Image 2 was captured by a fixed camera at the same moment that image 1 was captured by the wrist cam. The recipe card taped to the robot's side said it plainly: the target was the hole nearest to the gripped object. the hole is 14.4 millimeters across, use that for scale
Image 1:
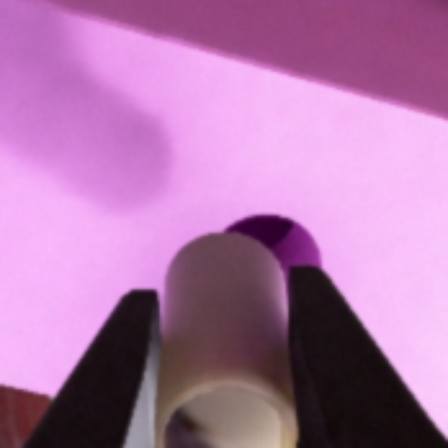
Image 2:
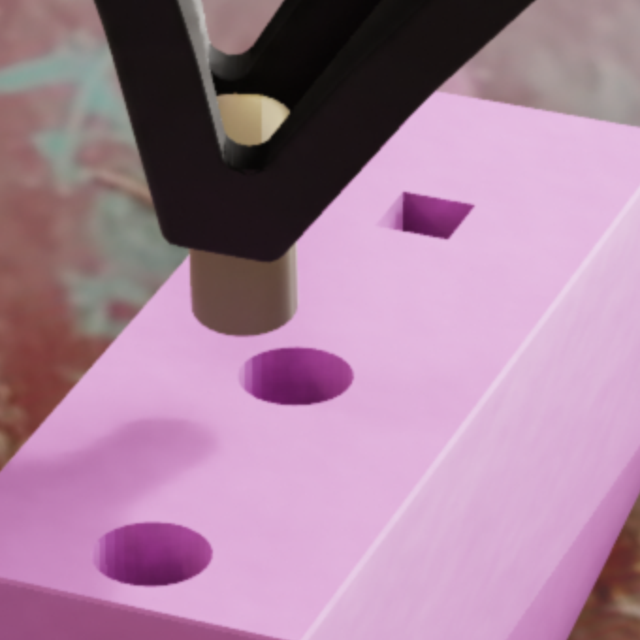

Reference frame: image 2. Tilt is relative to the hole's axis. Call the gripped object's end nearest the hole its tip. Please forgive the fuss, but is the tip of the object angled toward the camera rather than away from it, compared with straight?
No
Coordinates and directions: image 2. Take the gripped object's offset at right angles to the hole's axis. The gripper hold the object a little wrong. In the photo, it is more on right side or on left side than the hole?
Left side
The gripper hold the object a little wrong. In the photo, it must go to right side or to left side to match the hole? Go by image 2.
Right side
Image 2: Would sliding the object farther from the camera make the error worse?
No
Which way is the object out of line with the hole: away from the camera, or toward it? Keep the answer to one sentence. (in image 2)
It is out of line toward the camera.
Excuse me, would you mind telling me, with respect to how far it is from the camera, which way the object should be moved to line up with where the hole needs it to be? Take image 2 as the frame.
Farther from the camera
